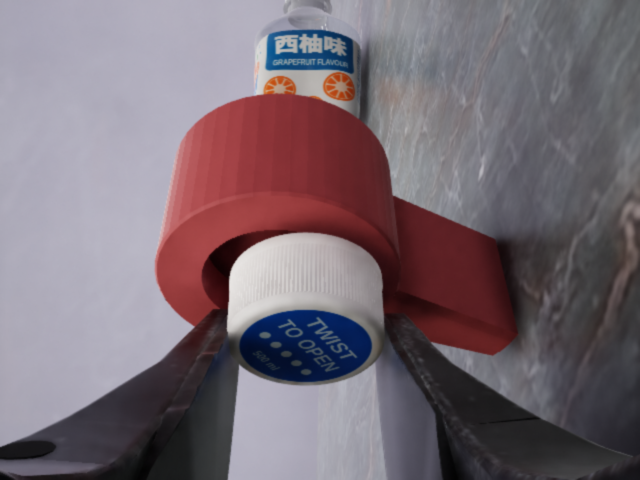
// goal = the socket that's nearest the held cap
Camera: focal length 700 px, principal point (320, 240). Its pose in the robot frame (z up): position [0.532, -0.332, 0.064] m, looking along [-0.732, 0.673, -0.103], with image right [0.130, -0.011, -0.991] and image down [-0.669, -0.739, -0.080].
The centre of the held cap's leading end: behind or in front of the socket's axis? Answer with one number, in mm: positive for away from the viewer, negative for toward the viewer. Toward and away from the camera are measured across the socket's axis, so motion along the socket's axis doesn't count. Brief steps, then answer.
Leading end at (306, 282), socket at (278, 282)
Gap along the axis ≈ 2.4 mm
Pushed straight in, it lands at (306, 273)
Its miss has a component of 9.4 px toward the viewer
Scale that way ≈ 3.07 px/mm
Offset = 9.4 / 3.07 = 3.1 mm
Answer: -3.1

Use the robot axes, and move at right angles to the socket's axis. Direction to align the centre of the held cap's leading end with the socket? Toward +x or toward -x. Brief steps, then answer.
Move to the right ≈ -5.6 mm, along [0.09, 0.00, -1.00]
Move away from the viewer ≈ 3.1 mm, along [-1.00, 0.00, -0.09]
x: -5.6 × 0.09 + 3.1 × -1.0 = -3.6 mm
Answer: -x

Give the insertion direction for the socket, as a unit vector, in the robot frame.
[0.00, 1.00, 0.00]

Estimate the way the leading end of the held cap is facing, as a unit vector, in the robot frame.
[0.02, 1.00, 0.00]

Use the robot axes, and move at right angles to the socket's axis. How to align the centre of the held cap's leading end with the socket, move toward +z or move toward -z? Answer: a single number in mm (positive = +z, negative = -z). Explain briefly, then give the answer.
Move to the right ≈ -5.6 mm, along [0.09, 0.00, -1.00]
Move away from the viewer ≈ 3.1 mm, along [-1.00, 0.00, -0.09]
z: -5.6 × -1.0 + 3.1 × -0.09 = 5.3 mm
Answer: 5.3

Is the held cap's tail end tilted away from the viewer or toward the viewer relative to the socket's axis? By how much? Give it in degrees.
1 degree away

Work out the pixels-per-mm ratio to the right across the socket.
4.8
